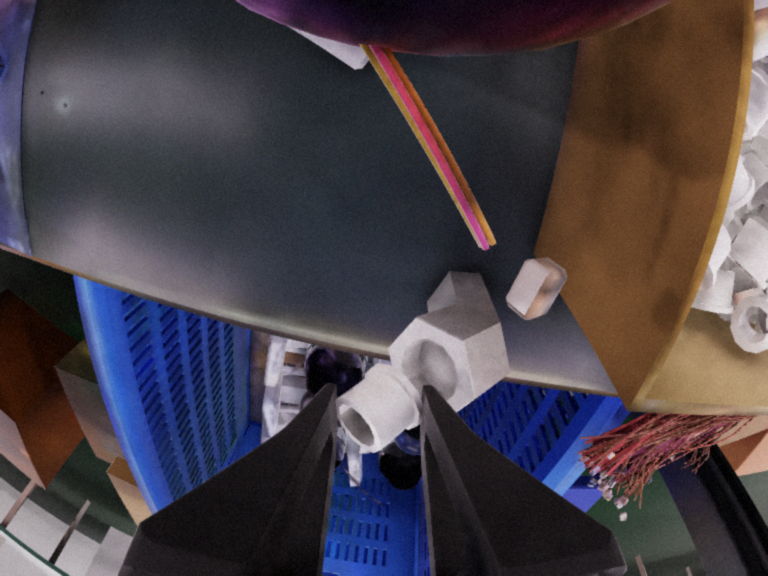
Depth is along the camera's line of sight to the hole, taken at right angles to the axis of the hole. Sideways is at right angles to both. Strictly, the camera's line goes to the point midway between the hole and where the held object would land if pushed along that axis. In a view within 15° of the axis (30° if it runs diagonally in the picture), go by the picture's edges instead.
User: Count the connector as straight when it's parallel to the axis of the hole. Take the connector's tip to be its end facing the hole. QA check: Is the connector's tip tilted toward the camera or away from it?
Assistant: The tip is tilted 11° toward the camera.

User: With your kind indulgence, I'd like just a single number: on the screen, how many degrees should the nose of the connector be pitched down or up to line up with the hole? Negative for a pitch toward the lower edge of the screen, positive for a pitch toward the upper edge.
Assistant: -10°

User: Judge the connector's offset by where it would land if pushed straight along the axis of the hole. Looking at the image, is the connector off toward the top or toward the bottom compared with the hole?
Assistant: It's off toward the bottom of the image.
